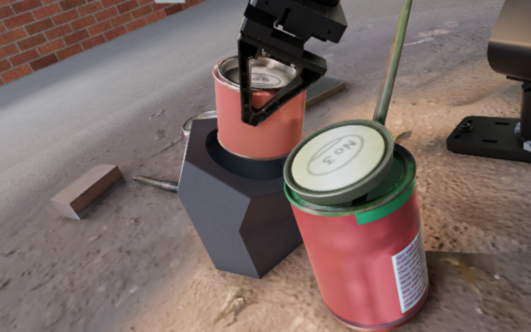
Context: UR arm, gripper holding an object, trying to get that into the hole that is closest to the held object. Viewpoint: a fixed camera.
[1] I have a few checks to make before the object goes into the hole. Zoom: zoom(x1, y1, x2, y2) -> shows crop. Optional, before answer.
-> zoom(150, 40, 360, 250)
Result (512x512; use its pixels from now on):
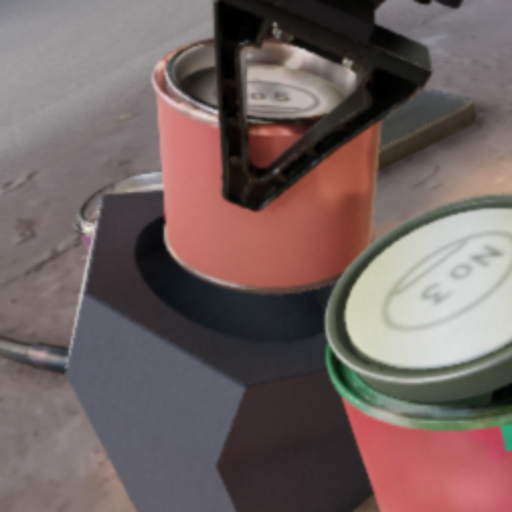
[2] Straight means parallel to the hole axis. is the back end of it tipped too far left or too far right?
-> left
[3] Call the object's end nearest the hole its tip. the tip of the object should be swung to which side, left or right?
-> left
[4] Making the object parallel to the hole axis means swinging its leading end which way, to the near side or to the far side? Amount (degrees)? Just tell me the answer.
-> near side, 2.5°
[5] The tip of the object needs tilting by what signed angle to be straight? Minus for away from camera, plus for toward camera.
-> +2.5°
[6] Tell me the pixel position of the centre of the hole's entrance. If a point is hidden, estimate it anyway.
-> x=241, y=270
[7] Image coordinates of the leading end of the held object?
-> x=269, y=233
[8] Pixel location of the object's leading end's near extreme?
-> x=250, y=294
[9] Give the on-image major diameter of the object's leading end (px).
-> 209 px
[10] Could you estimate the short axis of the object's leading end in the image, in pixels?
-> 111 px
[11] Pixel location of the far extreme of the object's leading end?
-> x=285, y=183
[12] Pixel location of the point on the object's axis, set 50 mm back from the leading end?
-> x=271, y=114
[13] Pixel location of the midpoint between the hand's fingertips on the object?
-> x=252, y=146
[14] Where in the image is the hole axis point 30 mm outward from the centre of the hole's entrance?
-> x=262, y=208
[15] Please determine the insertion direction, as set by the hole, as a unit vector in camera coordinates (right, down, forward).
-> [-0.29, 0.76, 0.58]
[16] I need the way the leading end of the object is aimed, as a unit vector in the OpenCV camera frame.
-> [-0.03, 0.80, 0.60]
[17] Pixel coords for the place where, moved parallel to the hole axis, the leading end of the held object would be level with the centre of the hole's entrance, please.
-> x=255, y=273
